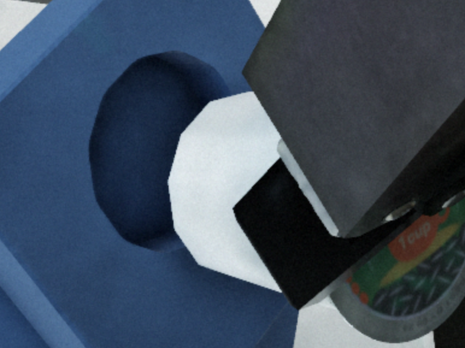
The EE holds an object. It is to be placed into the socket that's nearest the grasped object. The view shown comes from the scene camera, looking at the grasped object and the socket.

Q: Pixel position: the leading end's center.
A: [235, 184]

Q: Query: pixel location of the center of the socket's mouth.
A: [171, 151]

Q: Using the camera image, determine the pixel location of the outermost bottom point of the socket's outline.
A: [160, 252]

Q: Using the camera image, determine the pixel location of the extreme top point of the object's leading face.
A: [244, 93]

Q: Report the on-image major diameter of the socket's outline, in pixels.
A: 203 px

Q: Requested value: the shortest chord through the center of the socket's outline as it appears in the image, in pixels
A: 155 px

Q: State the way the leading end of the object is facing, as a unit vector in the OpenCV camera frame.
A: [-0.69, -0.03, 0.72]

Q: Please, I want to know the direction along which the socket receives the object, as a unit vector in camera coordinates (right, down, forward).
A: [-0.68, -0.04, 0.73]

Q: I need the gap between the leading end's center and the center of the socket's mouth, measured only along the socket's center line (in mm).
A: 2.6 mm

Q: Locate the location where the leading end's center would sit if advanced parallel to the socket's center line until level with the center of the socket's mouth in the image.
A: [227, 183]

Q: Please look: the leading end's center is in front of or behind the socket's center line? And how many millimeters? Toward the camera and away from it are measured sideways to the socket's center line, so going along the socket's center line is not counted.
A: Behind, 15.7 mm

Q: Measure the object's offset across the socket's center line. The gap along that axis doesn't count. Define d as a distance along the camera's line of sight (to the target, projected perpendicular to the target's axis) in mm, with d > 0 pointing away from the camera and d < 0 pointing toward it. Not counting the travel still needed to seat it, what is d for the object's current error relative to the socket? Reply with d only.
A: 15.7

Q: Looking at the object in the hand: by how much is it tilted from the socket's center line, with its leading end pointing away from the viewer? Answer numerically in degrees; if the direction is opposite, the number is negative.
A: -0.4

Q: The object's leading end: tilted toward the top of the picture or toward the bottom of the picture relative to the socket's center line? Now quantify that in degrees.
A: Down, 0.2°

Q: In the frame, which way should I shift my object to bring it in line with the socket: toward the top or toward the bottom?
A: top

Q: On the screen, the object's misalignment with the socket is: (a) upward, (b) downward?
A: (b) downward
